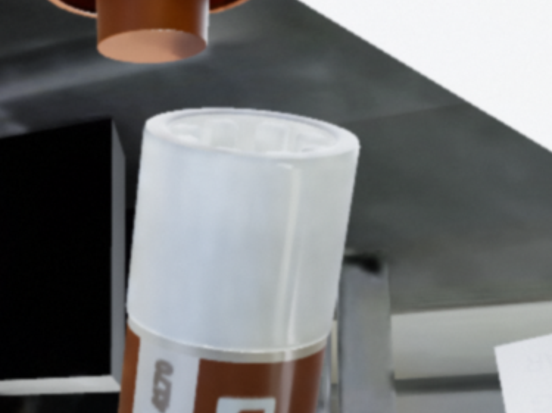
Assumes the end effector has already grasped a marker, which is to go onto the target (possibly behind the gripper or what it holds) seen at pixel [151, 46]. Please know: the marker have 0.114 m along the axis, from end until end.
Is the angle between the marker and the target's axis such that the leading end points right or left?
Right

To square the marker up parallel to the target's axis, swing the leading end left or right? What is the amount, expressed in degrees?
6° left

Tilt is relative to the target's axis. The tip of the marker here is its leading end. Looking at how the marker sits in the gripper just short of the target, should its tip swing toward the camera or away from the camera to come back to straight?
Its tip should swing 27° away from the camera.

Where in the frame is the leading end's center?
(251,130)

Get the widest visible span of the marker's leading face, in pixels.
216

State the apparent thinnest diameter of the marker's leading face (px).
47

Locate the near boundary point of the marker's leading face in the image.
(247,155)

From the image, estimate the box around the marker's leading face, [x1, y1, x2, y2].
[144, 106, 359, 157]

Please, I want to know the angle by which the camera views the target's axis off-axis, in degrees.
73

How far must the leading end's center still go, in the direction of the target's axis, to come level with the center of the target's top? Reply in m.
0.0074 m

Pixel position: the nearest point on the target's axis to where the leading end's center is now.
(151,133)
